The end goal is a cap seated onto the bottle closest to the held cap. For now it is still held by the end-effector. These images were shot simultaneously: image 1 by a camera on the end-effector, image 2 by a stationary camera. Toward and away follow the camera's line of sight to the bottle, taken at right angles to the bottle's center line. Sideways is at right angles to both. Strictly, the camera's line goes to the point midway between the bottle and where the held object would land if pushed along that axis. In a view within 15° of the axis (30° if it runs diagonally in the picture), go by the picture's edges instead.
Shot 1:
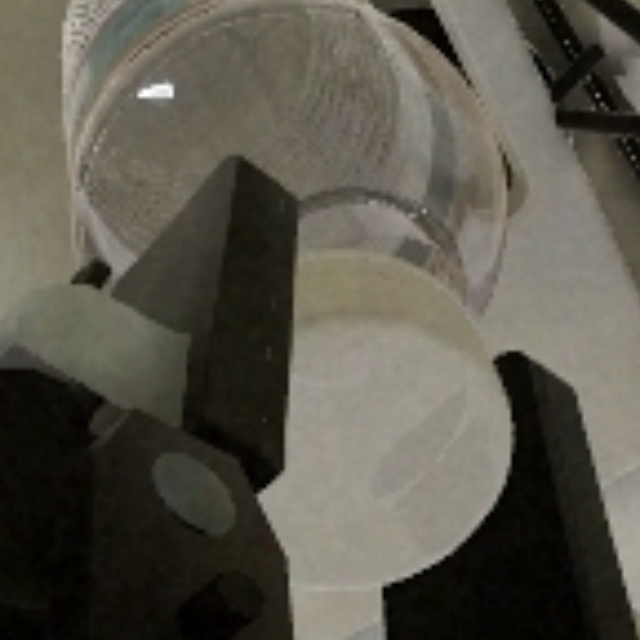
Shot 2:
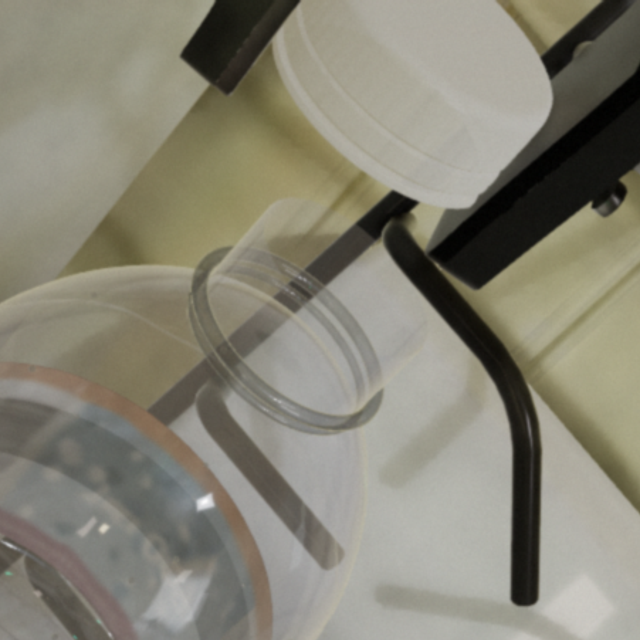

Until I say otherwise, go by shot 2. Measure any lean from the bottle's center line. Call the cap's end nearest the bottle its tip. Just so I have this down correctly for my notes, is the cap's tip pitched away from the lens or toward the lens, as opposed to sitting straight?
Away
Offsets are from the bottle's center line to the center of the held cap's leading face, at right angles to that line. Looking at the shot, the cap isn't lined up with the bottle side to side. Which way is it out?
Left
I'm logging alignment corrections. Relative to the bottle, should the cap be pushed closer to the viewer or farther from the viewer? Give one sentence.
It should be pushed farther from the viewer.
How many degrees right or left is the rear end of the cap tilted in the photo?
3.0° left.
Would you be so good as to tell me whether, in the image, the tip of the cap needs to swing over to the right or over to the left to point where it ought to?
It needs to swing 3.0° over to the left.
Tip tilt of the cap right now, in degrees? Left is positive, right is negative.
-3.0°
